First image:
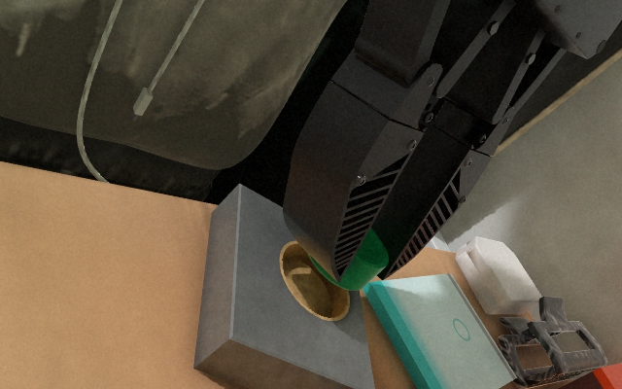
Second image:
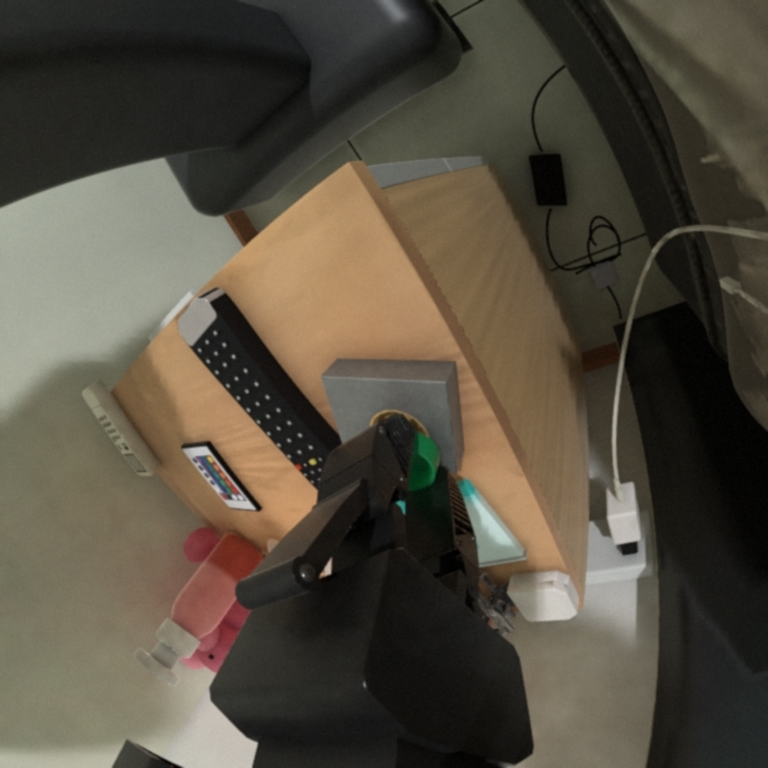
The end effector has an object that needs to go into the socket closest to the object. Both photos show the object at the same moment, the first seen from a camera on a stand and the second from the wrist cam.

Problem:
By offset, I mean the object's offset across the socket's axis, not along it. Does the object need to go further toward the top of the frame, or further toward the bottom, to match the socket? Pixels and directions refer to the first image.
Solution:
Further toward the bottom
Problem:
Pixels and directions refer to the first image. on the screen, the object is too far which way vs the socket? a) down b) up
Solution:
b
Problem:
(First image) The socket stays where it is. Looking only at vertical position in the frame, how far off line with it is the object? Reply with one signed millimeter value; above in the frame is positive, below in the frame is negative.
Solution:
+0.9 mm
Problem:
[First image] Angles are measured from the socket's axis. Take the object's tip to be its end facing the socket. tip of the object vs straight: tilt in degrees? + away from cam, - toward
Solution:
-3°
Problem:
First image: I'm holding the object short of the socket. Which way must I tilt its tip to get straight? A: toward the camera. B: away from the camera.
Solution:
B
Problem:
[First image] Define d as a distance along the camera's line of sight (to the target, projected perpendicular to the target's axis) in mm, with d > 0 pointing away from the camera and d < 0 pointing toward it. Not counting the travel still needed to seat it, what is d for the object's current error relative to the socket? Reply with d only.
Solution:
10.8
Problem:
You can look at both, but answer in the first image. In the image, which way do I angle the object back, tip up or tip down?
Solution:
Tip up
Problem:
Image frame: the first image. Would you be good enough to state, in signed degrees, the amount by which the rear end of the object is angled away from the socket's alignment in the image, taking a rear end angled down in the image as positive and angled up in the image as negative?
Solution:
-6°
